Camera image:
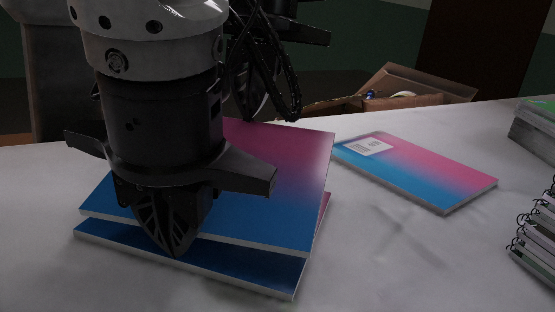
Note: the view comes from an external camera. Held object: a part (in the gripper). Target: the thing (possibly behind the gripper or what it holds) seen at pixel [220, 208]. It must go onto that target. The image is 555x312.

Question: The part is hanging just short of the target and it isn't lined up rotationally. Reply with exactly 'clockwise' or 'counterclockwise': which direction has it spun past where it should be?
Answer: counterclockwise
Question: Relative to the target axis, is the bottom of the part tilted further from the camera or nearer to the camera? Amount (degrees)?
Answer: 13.0° further
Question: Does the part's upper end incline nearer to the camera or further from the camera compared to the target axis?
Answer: nearer
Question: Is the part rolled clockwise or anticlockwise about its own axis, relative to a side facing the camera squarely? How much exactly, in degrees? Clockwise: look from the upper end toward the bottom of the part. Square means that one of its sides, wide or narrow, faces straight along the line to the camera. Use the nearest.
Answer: 20.7° clockwise
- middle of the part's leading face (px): (222, 172)
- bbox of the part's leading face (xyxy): [80, 113, 334, 259]
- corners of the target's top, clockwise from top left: (72, 229), (174, 154), (331, 192), (293, 295)
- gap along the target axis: 40 mm
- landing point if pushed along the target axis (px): (219, 208)
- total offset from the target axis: 1 mm
